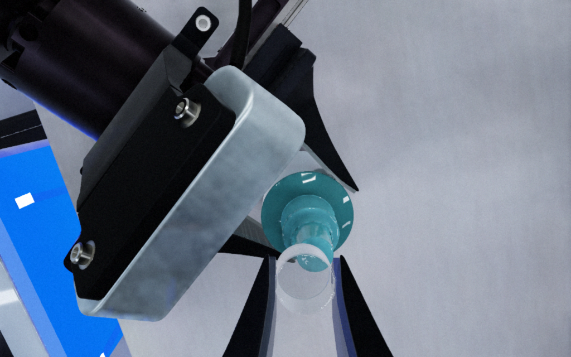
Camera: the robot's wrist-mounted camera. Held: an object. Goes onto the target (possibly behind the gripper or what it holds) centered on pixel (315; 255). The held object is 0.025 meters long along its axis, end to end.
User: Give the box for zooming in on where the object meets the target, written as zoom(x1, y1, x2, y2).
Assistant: zoom(250, 200, 380, 330)
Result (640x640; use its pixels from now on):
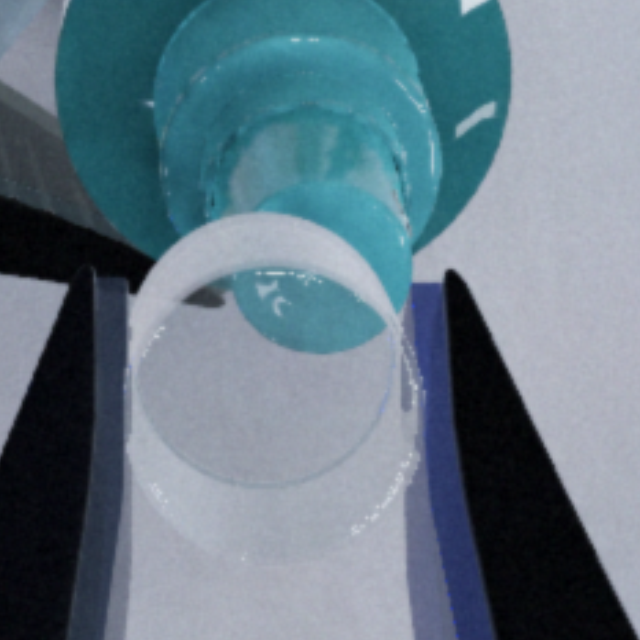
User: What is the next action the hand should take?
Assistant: Swing the object's rear end 17 degrees away from the viewer, pivoting on its leading end. Shift the object 5.3 mm to the right and 2.8 mm toward the viewer. Then slide it straight on.
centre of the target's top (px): (321, 271)
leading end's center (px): (262, 349)
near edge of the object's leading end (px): (243, 213)
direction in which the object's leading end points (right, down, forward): [0.01, 0.06, 1.00]
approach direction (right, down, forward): [0.00, -0.22, 0.97]
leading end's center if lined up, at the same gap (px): (328, 306)
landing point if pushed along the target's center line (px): (258, 313)
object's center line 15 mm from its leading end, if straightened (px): (271, 448)
